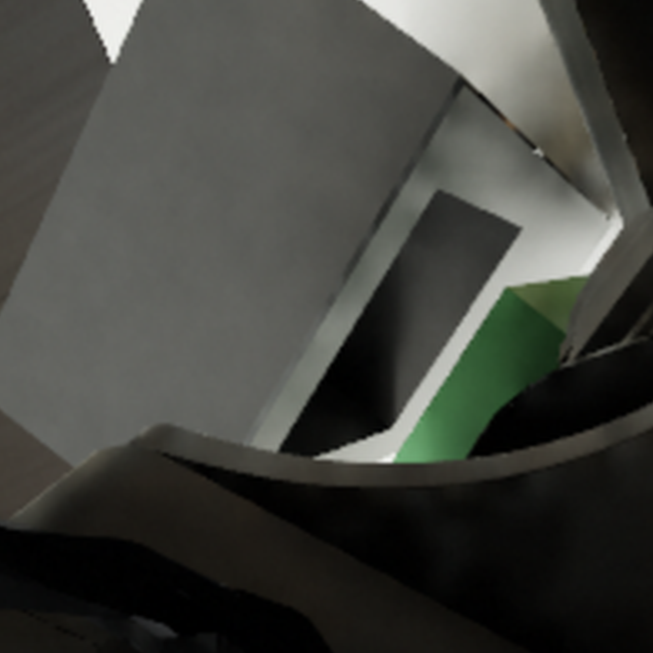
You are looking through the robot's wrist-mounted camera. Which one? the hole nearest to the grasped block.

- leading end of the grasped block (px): (478, 393)
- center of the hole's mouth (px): (408, 336)
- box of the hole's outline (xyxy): [260, 188, 523, 478]
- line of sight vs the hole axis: 74°
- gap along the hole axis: 0.0132 m
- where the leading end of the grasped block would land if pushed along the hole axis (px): (400, 334)
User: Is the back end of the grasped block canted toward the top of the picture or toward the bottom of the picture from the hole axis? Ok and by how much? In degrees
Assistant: 2° down
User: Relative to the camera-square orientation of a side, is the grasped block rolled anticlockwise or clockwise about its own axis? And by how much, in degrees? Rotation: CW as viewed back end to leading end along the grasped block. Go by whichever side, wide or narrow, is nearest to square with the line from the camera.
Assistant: 22° anticlockwise
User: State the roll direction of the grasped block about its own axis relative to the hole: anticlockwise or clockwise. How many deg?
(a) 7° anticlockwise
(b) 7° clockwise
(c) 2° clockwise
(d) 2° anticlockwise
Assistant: a
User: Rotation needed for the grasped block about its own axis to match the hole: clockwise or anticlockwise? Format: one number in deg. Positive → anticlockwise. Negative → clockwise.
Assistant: -7
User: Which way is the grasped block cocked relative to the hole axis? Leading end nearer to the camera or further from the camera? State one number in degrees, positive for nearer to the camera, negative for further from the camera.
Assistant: -1
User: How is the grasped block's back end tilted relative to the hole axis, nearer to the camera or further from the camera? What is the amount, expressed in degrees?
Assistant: 1° nearer
